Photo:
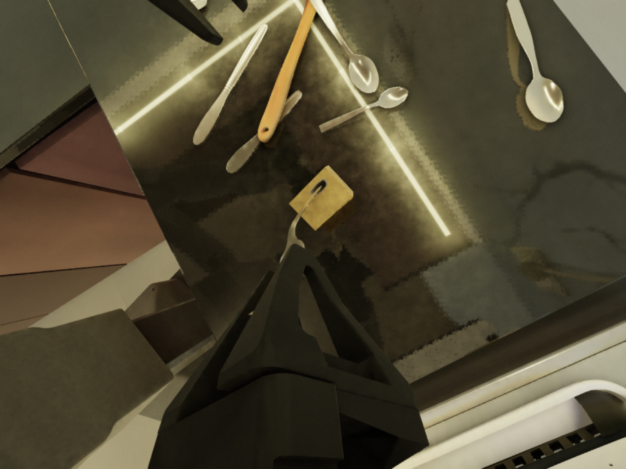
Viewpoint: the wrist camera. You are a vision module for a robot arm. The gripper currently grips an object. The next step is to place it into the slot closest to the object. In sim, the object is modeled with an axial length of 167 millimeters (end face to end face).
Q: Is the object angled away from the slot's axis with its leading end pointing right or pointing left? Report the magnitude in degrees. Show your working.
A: Leading end at [318, 188]
50 mm back along its center line: [308, 205]
If it were straight, that would be at [310, 196]
The difference has a component of 1.9 px left
At about 1.2 px/mm, that's 1.9 / 1.2 = 1.6 mm
Its back end leans asin(1.6 / 50) = 2° that way, so its leading end points right
So: 2° right

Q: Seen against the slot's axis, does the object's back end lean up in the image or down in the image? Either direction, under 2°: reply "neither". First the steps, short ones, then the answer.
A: Leading end at [318, 188]
50 mm back along its center line: [308, 205]
If it were straight, that would be at [310, 196]
The difference has a component of 9.7 px down in the image
At about 1.21 px/mm, that's 9.7 / 1.21 = 8.0 mm
Its back end leans asin(8.0 / 50) = 9° that way, so its leading end points up in the image
So: Down

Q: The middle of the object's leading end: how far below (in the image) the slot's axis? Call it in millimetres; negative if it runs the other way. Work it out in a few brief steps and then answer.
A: Leading end at [318, 188], slot at [318, 188]
Gap along the axis ≈ 1.2 mm
Pushed straight in, it lands at [318, 188]
Its miss has a component of 0.3 px down in the image
Scale that way ≈ 1.0 px/mm
Offset = 0.3 / 1.0 = 0.3 mm
So: +0.3

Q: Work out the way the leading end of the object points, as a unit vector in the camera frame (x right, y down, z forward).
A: [0.18, -0.45, 0.87]

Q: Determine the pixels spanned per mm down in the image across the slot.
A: 1.0
